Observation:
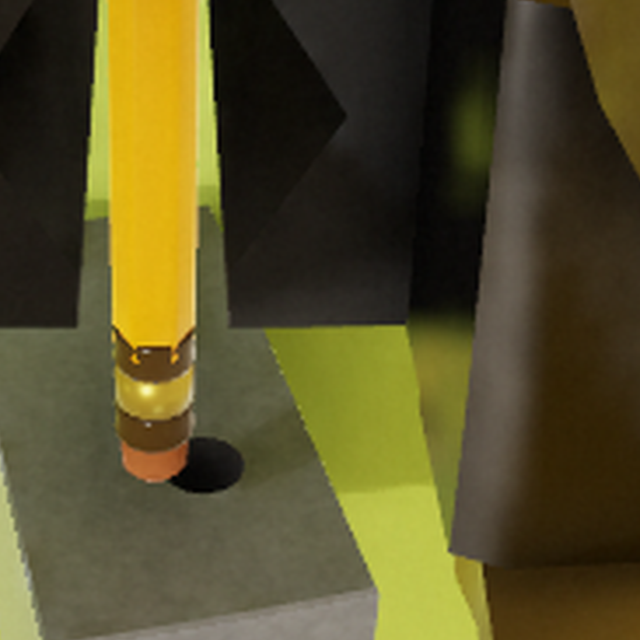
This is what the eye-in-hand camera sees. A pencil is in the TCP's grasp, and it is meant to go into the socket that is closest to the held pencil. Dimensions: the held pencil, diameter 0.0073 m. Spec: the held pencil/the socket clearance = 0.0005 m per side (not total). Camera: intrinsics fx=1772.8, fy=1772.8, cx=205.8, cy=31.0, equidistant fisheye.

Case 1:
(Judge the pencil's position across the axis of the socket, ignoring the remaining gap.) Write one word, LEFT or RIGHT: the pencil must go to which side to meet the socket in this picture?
RIGHT
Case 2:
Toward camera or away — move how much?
6.5 mm away from the camera.
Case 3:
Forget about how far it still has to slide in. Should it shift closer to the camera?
No
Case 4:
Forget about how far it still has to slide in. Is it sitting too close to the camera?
Yes
